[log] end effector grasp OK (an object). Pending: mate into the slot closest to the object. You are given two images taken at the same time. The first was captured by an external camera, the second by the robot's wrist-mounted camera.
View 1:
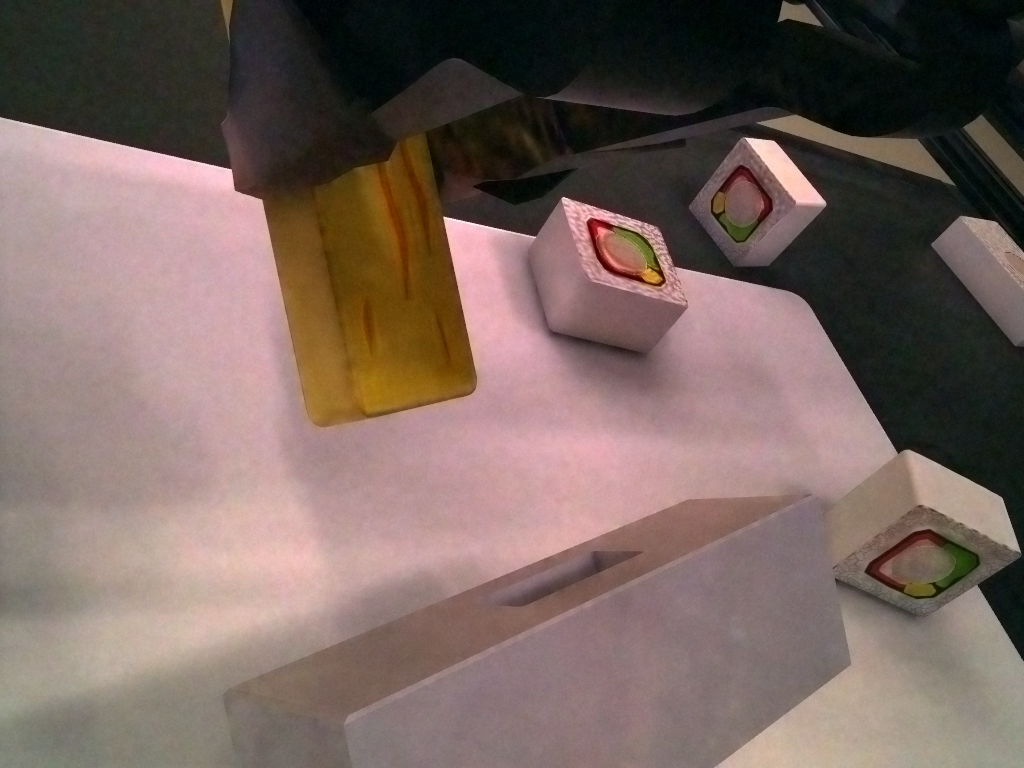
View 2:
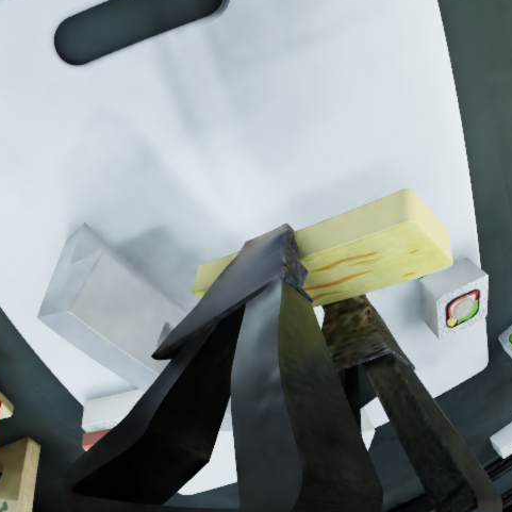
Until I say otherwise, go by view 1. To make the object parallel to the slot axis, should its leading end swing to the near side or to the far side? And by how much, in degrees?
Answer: far side, 0.7°
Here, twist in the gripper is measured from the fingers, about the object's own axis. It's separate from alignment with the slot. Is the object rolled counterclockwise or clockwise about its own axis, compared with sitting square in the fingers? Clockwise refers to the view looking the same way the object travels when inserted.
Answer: counterclockwise
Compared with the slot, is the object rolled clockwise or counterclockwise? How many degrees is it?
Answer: counterclockwise, 9.6°
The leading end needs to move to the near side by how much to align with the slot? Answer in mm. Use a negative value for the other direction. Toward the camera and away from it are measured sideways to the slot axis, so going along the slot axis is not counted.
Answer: -0.1
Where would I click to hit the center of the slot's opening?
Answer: (560, 576)
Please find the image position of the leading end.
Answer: (399, 411)
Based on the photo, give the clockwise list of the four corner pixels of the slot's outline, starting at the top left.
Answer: (468, 603), (591, 551), (646, 551), (522, 607)
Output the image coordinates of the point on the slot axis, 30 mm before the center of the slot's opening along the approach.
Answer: (519, 373)
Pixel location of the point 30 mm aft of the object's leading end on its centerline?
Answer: (356, 206)
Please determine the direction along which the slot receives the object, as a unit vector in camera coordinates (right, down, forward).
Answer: [0.20, 0.98, 0.02]
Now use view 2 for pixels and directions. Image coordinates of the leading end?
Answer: (220, 295)
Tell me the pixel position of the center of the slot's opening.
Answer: (186, 351)
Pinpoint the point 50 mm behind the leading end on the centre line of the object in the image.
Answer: (348, 258)
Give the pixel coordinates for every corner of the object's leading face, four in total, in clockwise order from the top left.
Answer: (195, 265), (247, 297), (244, 323), (189, 293)
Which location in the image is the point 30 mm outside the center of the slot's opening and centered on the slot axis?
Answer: (242, 344)
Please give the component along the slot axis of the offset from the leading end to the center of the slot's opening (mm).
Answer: 28.2 mm
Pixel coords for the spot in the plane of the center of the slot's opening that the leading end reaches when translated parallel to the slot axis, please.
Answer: (170, 307)
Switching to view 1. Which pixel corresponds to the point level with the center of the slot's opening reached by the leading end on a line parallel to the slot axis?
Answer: (439, 602)
